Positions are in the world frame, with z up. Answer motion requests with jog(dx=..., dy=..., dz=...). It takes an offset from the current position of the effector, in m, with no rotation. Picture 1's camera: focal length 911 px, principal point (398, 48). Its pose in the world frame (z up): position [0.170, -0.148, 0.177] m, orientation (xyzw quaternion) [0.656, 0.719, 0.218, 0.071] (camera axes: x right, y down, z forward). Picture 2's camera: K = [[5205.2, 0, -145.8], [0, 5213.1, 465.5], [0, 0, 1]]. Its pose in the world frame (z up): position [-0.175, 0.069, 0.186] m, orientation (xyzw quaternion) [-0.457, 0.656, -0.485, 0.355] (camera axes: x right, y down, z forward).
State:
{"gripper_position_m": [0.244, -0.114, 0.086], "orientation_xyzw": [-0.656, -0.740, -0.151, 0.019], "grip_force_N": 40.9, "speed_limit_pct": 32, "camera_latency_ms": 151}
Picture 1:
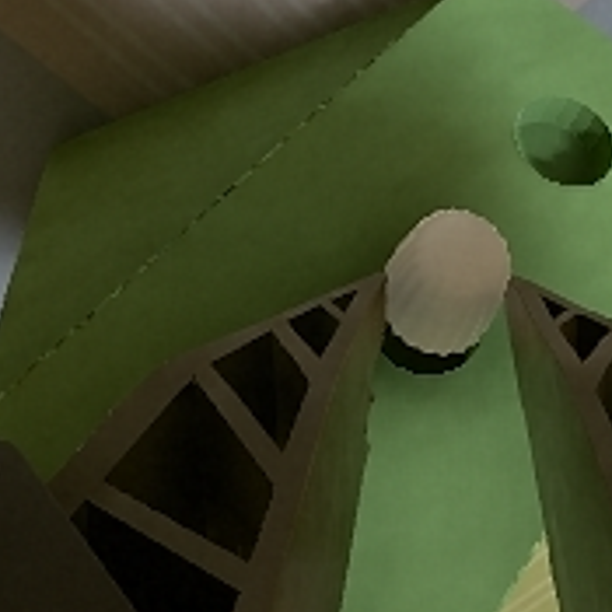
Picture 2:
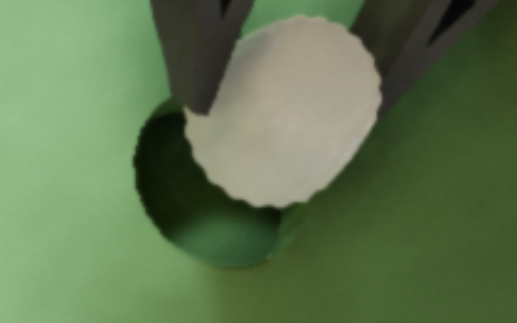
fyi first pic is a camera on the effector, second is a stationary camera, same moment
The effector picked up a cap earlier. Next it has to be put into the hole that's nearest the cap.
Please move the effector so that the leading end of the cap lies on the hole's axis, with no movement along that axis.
jog(dx=-0.001, dy=0.001, dz=-0.001)
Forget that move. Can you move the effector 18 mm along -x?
jog(dx=-0.018, dy=0.000, dz=0.000)
